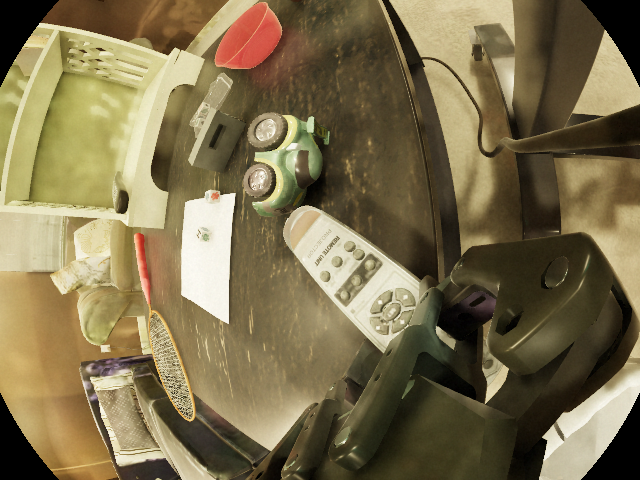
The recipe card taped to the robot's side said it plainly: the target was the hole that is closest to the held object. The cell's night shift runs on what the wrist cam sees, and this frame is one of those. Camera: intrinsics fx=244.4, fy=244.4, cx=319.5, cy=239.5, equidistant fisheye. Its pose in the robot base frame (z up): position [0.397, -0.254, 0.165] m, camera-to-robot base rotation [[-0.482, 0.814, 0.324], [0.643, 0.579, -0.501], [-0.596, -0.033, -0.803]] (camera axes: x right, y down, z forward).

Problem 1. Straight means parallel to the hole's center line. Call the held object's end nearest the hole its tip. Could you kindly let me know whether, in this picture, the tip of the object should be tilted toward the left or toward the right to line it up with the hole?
The tip should be tilted toward the right.

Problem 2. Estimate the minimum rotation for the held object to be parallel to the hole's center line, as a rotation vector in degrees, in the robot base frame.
[8, 0, 3]

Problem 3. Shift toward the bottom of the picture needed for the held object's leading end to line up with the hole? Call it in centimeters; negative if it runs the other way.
-0.13

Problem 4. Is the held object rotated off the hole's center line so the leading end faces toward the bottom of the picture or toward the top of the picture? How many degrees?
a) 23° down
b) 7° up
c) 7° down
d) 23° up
b

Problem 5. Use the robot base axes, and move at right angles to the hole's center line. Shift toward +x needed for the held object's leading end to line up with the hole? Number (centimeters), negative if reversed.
-0.86

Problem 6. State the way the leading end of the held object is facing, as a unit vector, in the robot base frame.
[-0.04, -0.99, 0.14]

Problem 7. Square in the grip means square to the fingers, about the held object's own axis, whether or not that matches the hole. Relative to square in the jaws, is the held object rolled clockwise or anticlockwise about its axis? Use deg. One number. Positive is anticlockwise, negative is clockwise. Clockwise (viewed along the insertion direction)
-8

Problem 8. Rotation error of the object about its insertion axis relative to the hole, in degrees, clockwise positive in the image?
+7

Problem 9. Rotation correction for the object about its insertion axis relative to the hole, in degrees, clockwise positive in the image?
-7
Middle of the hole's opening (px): (217, 137)
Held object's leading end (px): (292, 217)
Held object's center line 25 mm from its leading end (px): (316, 239)
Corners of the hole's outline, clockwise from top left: (219, 123), (227, 126), (215, 150), (207, 147)
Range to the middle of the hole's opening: 32.5 cm
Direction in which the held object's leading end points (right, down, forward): [-0.70, -0.61, 0.37]
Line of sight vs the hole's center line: 26°
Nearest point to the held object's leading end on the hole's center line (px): (305, 209)
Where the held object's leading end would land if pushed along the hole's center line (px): (209, 141)
